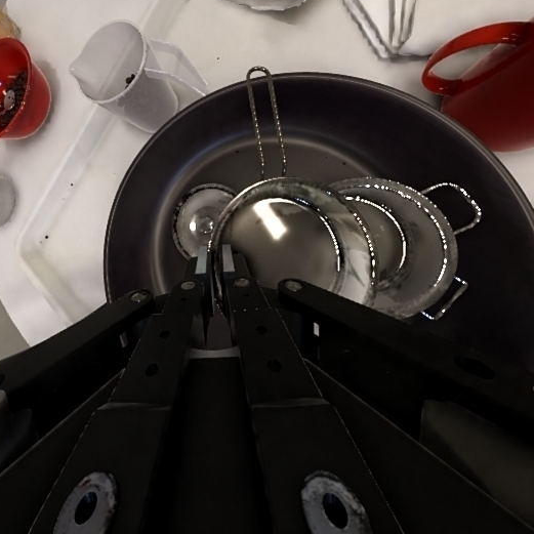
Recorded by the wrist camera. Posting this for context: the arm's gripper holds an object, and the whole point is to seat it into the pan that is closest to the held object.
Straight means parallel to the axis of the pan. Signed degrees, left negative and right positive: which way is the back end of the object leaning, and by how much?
+20°
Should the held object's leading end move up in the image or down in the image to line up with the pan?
down
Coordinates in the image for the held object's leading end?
(277,256)
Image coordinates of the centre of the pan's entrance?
(264,264)
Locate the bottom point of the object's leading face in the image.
(280,324)
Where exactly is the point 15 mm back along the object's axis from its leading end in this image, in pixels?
(287,259)
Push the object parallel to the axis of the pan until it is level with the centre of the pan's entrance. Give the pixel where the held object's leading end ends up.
(276,252)
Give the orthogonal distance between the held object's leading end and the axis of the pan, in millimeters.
13.5
